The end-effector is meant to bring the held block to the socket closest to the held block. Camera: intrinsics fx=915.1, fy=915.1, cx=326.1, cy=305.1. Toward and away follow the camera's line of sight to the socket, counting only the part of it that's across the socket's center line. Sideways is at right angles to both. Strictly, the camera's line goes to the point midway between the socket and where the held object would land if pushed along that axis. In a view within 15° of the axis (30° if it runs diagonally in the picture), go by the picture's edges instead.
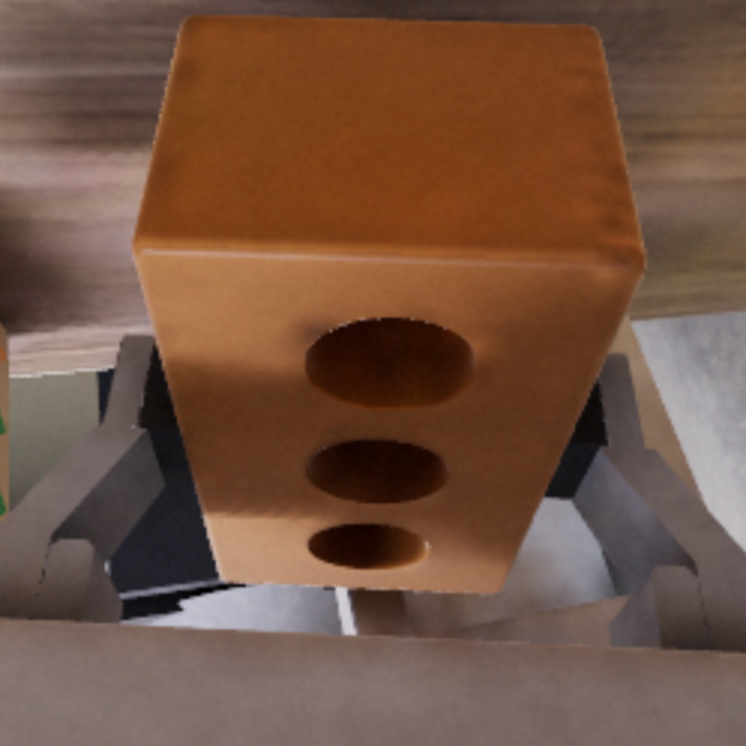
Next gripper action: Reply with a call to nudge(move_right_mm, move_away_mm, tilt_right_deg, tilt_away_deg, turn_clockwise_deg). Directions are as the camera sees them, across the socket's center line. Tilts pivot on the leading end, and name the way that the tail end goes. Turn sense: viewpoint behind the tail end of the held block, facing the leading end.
nudge(31.2, 13.1, 2, -5, -13)

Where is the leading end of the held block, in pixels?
x=361, y=495

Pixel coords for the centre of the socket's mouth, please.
x=518, y=512

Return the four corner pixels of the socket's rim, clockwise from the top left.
x=369, y=445, x=610, y=404, x=678, y=584, x=412, y=636

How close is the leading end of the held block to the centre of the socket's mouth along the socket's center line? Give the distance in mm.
13.9 mm

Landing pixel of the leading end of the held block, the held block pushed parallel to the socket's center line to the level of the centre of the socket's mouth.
x=359, y=517
